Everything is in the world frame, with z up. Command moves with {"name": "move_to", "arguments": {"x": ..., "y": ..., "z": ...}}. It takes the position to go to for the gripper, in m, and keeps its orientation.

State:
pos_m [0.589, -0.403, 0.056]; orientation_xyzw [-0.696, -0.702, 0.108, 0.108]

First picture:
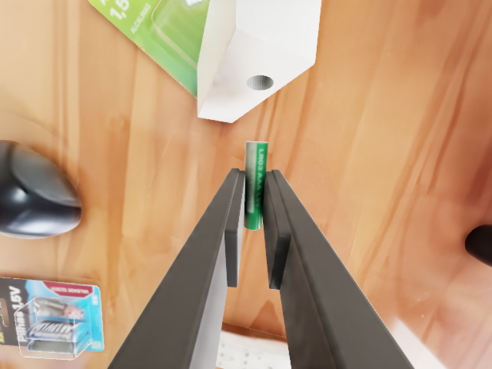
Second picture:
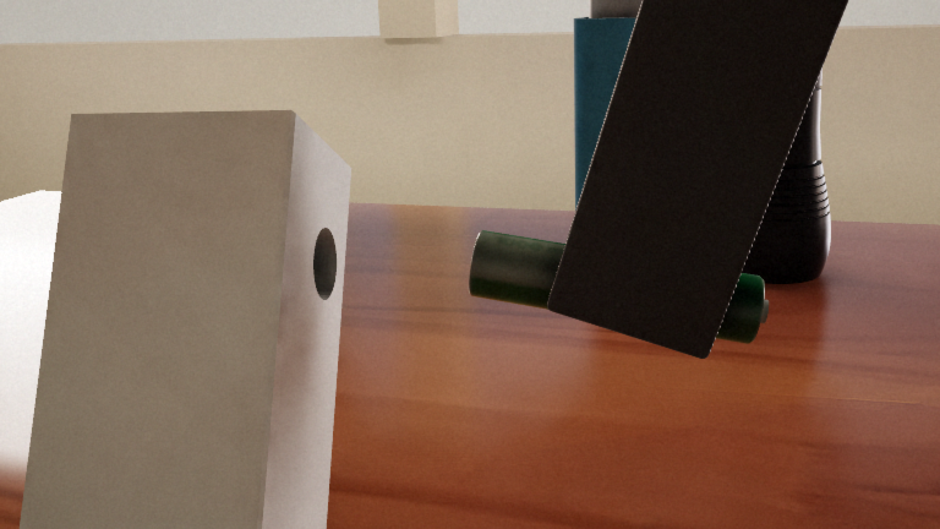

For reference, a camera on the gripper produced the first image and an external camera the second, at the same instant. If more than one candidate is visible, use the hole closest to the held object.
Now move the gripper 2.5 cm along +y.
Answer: {"name": "move_to", "arguments": {"x": 0.589, "y": -0.378, "z": 0.056}}
